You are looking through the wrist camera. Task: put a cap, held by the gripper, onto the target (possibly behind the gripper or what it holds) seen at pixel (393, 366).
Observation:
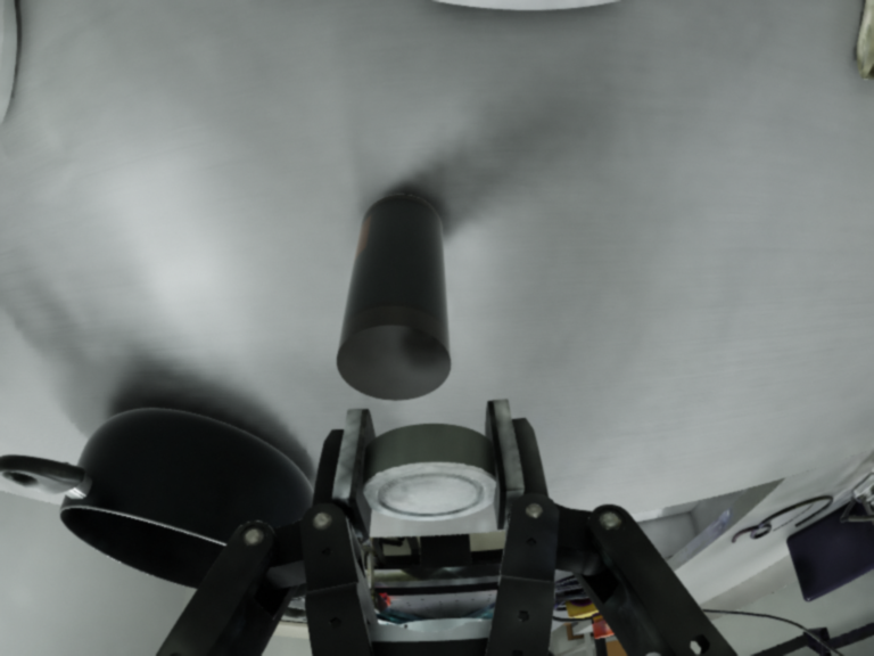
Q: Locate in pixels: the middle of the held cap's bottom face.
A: (429, 458)
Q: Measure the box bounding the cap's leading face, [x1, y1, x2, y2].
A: [363, 423, 494, 486]
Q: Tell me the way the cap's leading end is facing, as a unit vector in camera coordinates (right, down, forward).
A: [-0.05, -0.71, 0.70]
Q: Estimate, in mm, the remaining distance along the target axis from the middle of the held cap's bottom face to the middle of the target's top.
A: 35 mm
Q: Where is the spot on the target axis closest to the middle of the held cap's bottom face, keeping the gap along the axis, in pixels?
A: (390, 454)
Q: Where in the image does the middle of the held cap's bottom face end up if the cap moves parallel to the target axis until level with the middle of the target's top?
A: (427, 371)
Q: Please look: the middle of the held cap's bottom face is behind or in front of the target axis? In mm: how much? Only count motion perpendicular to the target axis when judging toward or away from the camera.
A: Behind, 2 mm
